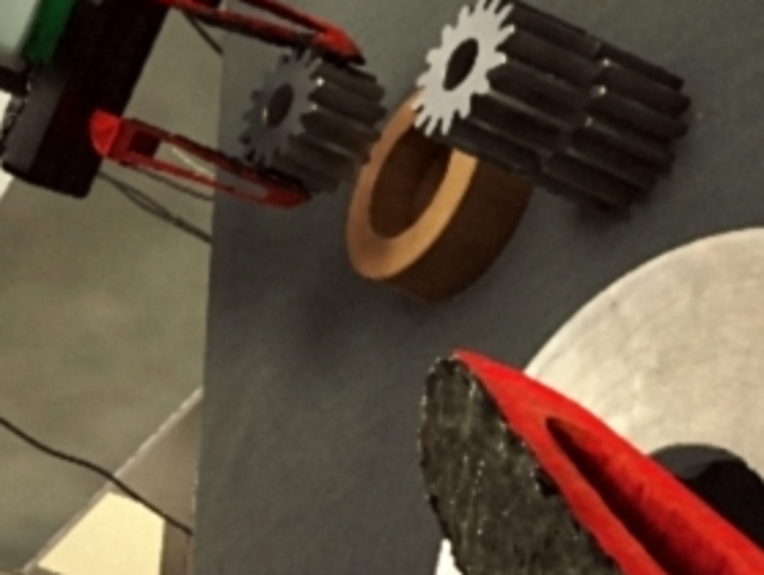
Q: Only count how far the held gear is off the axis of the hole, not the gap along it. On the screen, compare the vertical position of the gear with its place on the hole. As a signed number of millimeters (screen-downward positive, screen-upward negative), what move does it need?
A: +3.3 mm
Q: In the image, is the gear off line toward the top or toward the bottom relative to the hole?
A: Toward the top
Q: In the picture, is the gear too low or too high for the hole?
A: It's too high in the picture.
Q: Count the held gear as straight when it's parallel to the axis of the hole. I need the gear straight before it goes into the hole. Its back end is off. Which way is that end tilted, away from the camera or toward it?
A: Toward the camera.
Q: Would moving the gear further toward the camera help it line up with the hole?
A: Yes
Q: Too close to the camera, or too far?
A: Too far.
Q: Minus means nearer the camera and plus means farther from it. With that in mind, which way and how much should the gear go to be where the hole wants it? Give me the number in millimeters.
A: -3.4 mm
